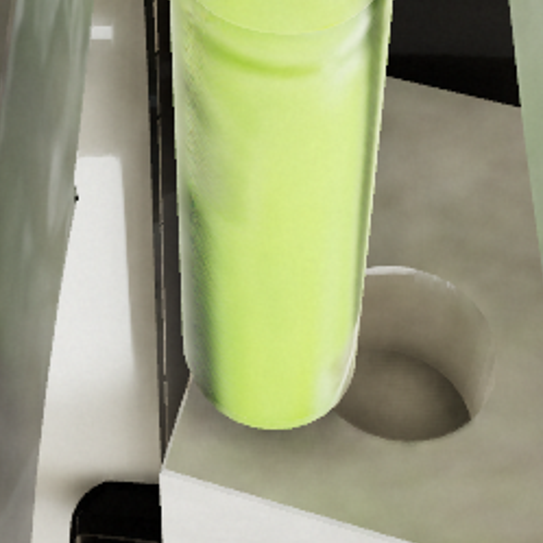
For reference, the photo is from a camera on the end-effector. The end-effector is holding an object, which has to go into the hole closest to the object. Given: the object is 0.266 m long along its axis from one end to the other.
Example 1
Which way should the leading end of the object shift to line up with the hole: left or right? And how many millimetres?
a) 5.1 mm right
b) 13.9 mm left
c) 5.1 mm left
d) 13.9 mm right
d
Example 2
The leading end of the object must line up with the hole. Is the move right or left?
Right
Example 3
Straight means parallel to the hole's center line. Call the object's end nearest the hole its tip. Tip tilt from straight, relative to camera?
4° toward the camera.
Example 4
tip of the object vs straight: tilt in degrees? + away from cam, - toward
-4°
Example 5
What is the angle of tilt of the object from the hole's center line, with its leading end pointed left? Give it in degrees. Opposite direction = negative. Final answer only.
-1
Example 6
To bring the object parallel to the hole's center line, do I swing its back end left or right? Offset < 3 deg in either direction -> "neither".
neither
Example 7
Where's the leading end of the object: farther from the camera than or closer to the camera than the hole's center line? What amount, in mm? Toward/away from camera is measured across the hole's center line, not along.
Closer, 4.8 mm
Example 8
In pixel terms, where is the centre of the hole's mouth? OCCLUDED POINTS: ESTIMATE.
(399, 351)
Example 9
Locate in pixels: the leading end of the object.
(271, 358)
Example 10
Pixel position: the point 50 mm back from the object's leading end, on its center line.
(280, 93)
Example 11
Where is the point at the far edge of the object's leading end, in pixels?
(282, 287)
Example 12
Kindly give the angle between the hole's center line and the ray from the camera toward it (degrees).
25 deg
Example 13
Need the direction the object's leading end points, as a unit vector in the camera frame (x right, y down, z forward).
[0.09, 0.63, 0.77]
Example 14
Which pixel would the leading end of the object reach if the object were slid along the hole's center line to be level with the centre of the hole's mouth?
(270, 370)
